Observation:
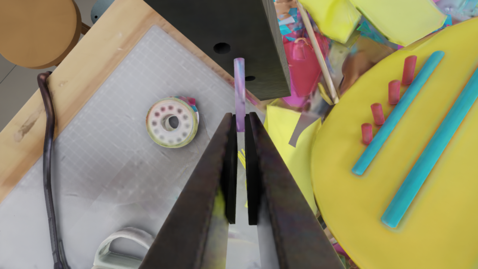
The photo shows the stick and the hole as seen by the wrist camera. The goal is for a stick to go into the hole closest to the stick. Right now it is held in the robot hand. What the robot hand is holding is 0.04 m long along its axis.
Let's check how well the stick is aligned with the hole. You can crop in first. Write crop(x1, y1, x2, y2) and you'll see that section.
crop(210, 10, 310, 110)
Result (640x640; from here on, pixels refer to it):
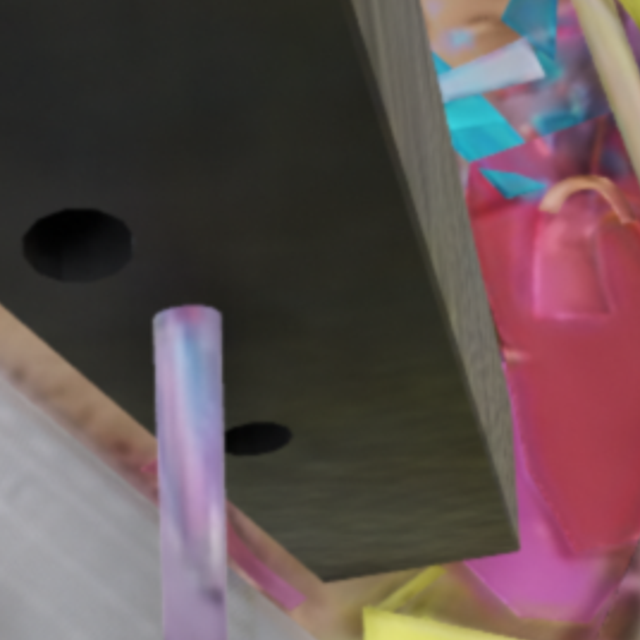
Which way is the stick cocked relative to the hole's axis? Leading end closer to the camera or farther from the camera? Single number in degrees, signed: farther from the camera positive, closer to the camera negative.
-11
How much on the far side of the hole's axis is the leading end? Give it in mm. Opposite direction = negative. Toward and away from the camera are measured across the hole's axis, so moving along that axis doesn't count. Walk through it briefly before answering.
Leading end at (186, 315), hole at (78, 247)
Gap along the axis ≈ 3.3 mm
Pushed straight in, it lands at (185, 278)
Its miss has a component of 33.6 px farther from the camera
Scale that way ≈ 7.42 px/mm
Offset = 33.6 / 7.42 = 4.5 mm
Answer: +4.5
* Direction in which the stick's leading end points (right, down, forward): [-0.03, -0.99, -0.14]
